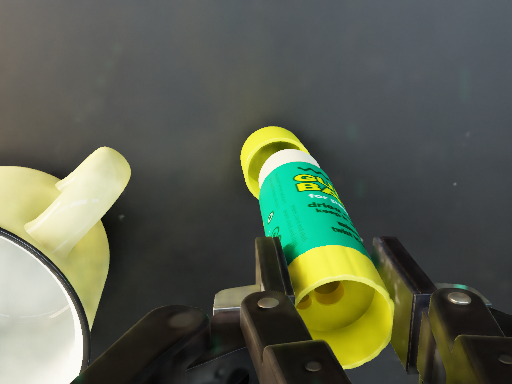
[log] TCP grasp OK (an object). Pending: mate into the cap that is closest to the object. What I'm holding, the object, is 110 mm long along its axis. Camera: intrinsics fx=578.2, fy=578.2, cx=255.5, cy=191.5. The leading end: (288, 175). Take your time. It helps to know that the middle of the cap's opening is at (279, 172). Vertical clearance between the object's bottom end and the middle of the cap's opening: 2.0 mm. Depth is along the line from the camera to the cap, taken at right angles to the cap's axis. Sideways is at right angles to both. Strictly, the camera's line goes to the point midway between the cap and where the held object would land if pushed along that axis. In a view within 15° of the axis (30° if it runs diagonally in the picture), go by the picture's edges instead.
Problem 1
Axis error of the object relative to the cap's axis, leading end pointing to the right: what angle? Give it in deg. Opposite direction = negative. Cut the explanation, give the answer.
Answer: +3
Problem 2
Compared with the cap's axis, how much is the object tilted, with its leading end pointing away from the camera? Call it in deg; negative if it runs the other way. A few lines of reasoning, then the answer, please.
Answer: Leading end at (288, 175)
50 mm back along its center line: (306, 225)
If it were straight, that would be at (309, 213)
The difference has a component of 9.0 px further from the camera
At about 2.62 px/mm, that's 9.0 / 2.62 = 3.4 mm
Its back end leans asin(3.4 / 50) = 4° that way, so its leading end points nearer to the camera
Final answer: -4
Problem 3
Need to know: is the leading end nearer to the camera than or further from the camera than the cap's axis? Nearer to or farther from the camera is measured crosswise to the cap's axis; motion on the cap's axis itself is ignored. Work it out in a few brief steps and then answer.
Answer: Leading end at (288, 175), cap at (279, 172)
Gap along the axis ≈ 2.0 mm
Pushed straight in, it lands at (288, 174)
Its miss has a component of 6.0 px further from the camera
Scale that way ≈ 2.18 px/mm
Offset = 6.0 / 2.18 = 2.8 mm
Final answer: Further
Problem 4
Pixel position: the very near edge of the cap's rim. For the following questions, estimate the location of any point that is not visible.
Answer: (265, 144)
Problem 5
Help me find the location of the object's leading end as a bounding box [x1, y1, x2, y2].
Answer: [260, 148, 317, 201]
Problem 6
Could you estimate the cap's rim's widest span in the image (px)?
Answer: 63 px
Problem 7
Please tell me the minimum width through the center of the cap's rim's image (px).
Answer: 60 px
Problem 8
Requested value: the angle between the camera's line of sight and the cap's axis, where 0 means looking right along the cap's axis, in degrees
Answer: 17°
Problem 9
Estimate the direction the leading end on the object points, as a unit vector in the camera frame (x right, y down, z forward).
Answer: [-0.07, -0.38, 0.92]
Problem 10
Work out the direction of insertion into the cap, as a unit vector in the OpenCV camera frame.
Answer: [-0.09, -0.29, 0.95]
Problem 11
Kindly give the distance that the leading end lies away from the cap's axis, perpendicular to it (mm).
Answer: 4.1 mm
